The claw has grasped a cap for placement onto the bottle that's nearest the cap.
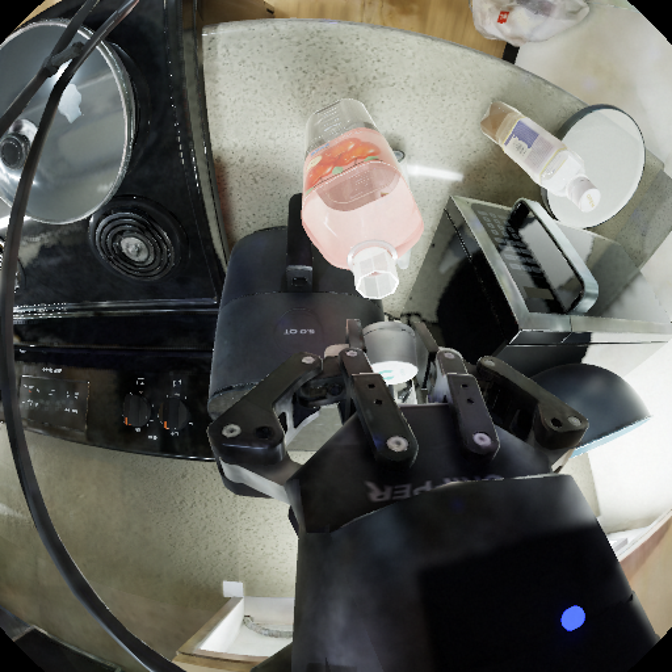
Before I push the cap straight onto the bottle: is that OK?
Not yet. Swing the cap's rear end 4° to the right, pivoting on its leading end. Move the cap 7 mm toward the viewer. Then guide it straight on.
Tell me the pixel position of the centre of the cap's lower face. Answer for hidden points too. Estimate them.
(386, 336)
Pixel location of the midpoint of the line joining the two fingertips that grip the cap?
(384, 336)
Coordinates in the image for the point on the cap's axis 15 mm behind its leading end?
(388, 360)
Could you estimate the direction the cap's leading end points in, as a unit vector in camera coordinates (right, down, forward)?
[0.01, -0.85, 0.52]
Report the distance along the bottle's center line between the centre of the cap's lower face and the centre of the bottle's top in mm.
32 mm
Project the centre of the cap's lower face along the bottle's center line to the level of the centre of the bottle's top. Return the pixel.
(378, 292)
